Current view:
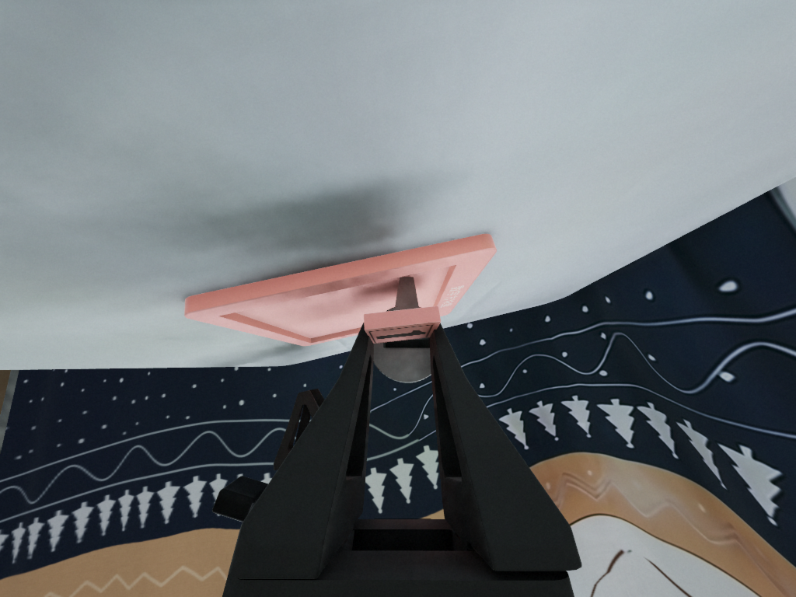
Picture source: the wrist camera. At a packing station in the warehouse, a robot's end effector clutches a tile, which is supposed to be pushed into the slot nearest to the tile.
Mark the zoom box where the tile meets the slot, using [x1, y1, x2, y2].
[350, 290, 450, 390]
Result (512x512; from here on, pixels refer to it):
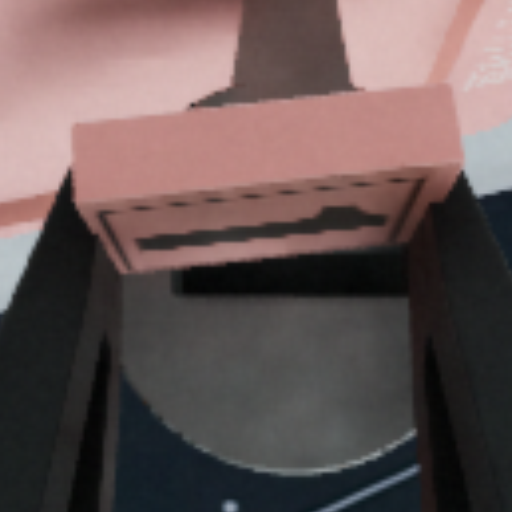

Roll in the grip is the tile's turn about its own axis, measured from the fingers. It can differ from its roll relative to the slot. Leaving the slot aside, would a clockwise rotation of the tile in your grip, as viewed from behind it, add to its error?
No

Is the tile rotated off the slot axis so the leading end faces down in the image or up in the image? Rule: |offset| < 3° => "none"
Down

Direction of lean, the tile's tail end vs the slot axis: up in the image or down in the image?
Up

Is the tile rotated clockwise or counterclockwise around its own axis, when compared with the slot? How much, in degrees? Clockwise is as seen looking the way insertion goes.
Counterclockwise, 6°

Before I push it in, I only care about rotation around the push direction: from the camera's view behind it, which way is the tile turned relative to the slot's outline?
Counterclockwise

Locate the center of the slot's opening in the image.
x=293, y=265

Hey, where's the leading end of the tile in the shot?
x=265, y=225

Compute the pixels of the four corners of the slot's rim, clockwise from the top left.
x=172, y=235, x=413, y=234, x=416, y=296, x=171, y=296

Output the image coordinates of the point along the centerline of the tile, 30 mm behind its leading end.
x=266, y=142

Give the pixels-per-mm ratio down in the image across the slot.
7.9

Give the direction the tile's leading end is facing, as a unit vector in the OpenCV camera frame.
[0.01, 0.35, 0.94]

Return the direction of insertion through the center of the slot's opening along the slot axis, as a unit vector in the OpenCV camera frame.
[0.03, 0.29, 0.96]

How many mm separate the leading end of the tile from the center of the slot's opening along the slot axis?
Can't tell exactly when looking along the axis: roughly 33 to 50 mm. A side view would settle it.

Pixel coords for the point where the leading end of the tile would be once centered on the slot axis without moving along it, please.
x=295, y=221

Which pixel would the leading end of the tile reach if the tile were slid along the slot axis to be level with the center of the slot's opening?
x=269, y=268

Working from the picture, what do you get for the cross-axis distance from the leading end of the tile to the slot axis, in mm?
3 mm
